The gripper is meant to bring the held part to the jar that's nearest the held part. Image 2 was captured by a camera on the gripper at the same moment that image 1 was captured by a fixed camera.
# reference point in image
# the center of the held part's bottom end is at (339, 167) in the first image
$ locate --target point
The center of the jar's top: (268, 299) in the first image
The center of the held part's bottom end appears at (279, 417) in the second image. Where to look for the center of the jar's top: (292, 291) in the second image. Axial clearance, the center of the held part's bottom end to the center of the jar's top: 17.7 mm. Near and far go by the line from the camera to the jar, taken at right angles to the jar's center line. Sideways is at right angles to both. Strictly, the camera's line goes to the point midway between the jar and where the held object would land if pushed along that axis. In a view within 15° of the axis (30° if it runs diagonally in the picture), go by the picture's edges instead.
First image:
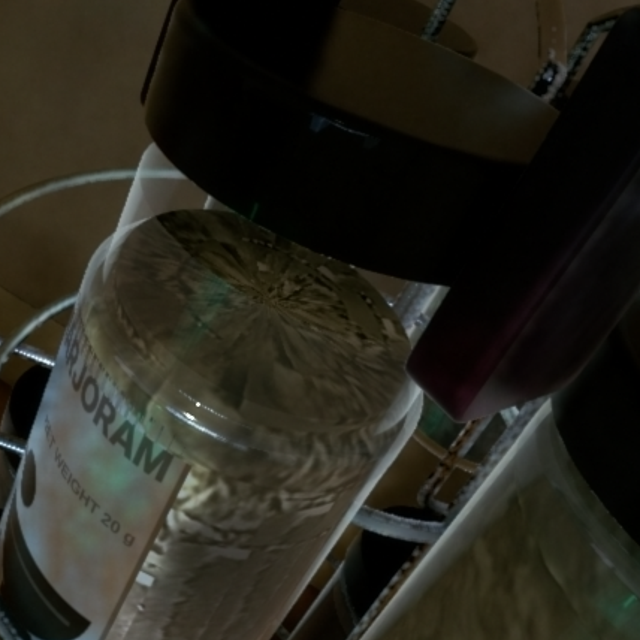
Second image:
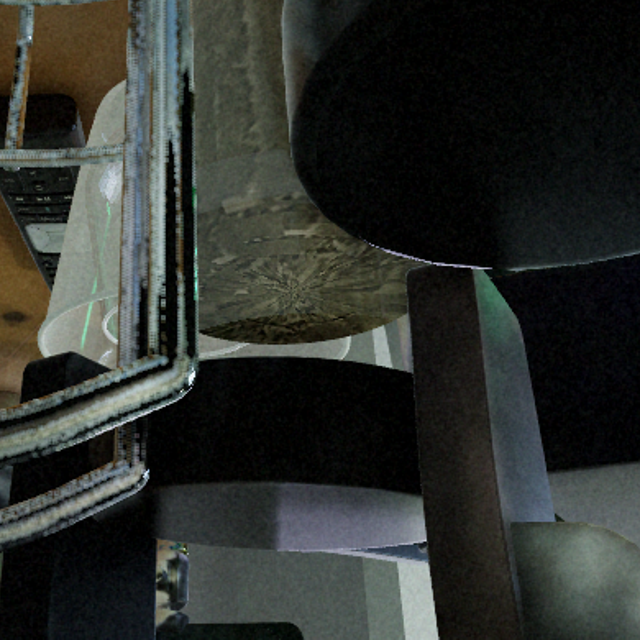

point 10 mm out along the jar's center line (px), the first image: (302, 232)
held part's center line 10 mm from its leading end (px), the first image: (375, 84)
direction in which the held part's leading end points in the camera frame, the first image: [-0.29, 0.84, 0.46]
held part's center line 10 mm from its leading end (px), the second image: (278, 501)
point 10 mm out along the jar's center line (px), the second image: (296, 362)
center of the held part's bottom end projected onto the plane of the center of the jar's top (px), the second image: (272, 286)
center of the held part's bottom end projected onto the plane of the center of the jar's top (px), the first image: (278, 289)
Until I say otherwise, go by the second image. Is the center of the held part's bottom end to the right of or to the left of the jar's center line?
left
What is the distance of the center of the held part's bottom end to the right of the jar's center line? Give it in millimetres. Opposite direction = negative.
-2.6
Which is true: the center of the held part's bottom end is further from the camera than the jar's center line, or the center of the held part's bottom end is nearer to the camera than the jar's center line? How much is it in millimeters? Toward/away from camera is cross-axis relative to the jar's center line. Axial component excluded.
1.9 mm nearer
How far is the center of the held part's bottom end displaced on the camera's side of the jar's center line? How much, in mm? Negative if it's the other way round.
1.9
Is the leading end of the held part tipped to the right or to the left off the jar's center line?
right
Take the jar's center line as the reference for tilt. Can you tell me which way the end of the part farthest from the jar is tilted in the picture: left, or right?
Left
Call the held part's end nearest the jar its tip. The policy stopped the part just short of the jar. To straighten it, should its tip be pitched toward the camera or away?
Its tip should be pitched away from the camera.
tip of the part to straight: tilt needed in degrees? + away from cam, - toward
+2°
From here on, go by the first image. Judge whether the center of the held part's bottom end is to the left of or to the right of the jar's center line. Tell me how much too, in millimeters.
0.4 mm right
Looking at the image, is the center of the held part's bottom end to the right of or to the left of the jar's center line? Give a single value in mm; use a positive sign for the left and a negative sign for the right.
-0.4
